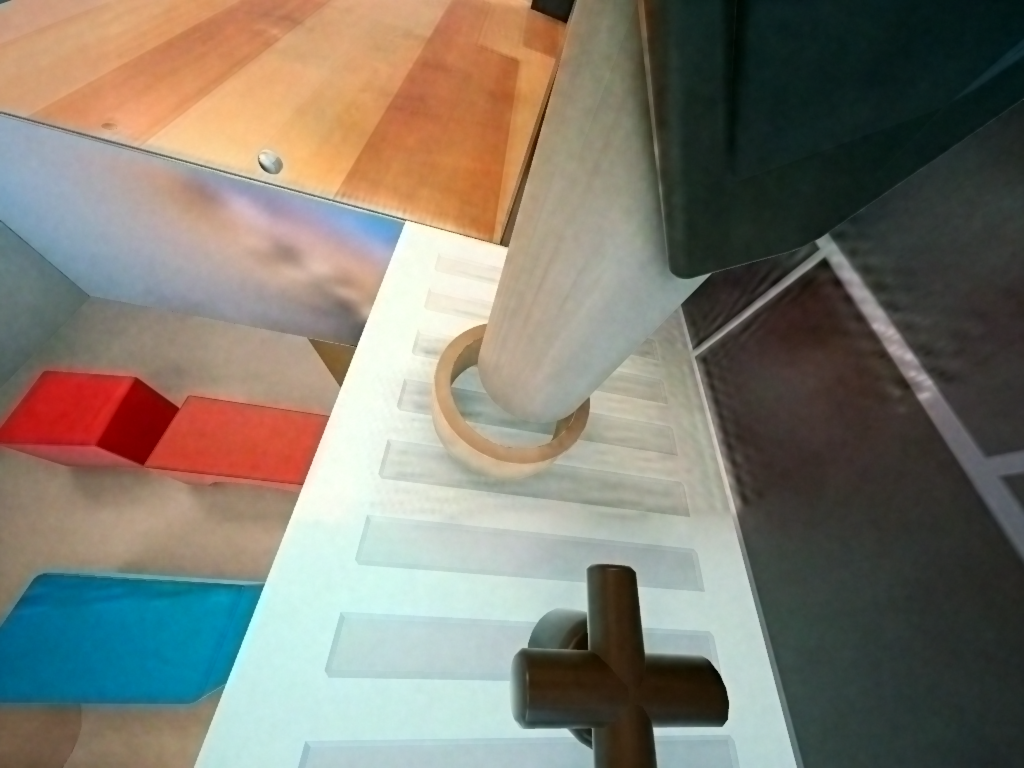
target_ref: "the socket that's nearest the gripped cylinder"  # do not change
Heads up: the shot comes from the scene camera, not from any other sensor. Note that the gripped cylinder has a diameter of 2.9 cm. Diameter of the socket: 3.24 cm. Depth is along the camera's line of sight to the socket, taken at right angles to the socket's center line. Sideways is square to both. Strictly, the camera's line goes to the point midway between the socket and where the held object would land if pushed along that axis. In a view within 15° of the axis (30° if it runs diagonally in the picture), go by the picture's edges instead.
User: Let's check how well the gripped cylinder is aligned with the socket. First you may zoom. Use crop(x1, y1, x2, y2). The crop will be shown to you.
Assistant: crop(290, 110, 690, 510)
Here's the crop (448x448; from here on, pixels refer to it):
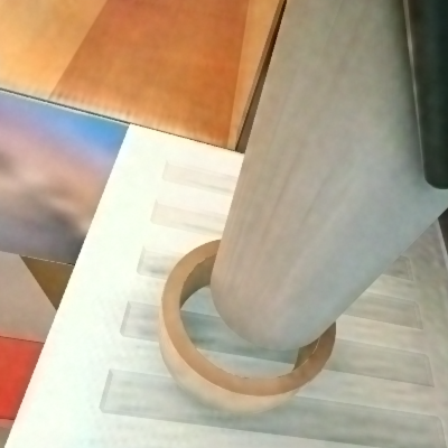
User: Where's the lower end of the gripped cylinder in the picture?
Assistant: (273, 291)
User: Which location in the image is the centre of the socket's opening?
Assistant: (253, 307)
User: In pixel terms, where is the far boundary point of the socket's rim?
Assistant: (281, 260)
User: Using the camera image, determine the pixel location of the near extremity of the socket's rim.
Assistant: (219, 367)
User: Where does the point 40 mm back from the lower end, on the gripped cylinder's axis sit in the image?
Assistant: (359, 142)
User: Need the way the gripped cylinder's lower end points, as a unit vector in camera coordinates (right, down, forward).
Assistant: [-0.24, 0.47, 0.85]
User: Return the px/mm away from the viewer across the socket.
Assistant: 3.7
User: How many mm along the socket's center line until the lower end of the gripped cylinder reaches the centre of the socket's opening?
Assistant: 2 mm
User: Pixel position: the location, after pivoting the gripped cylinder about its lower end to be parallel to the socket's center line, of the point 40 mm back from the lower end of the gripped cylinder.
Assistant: (362, 140)
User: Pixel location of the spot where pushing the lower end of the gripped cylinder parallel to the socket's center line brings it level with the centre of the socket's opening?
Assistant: (270, 295)
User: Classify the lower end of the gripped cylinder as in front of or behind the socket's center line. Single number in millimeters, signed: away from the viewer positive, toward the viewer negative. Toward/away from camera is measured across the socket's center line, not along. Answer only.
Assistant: +5
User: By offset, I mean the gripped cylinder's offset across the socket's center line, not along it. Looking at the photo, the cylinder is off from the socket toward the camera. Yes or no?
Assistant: No
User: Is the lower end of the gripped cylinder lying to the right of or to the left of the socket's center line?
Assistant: Right
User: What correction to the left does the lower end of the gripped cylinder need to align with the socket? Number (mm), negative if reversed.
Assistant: +2
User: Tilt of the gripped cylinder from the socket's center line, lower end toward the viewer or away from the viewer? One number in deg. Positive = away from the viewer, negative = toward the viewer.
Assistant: +1
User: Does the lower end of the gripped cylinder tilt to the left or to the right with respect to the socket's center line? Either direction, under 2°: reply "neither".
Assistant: neither
